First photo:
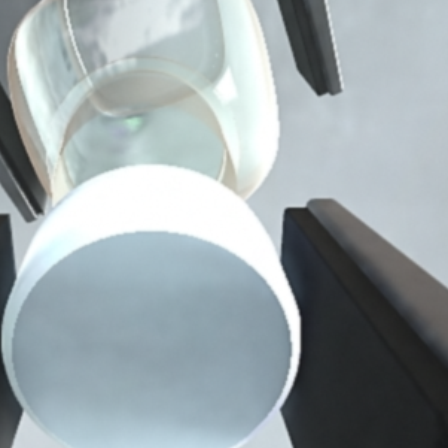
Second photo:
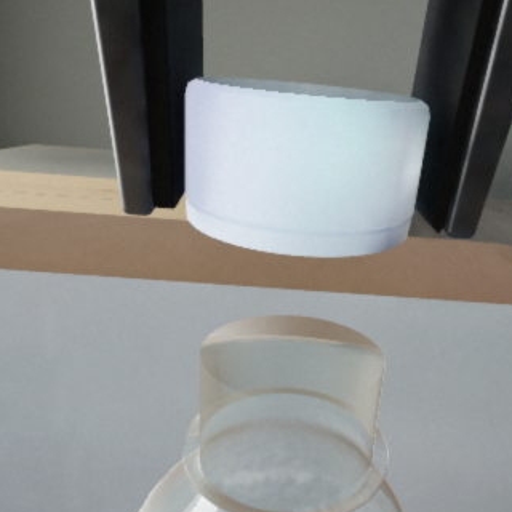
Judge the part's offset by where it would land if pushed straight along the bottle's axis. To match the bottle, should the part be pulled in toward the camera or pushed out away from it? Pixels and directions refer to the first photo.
Pulled in

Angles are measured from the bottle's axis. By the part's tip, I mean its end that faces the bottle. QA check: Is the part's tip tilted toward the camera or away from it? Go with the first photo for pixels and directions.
The tip is tilted 4° away from the camera.

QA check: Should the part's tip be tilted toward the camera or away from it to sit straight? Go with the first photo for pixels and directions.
The tip should be tilted 4° toward the camera.
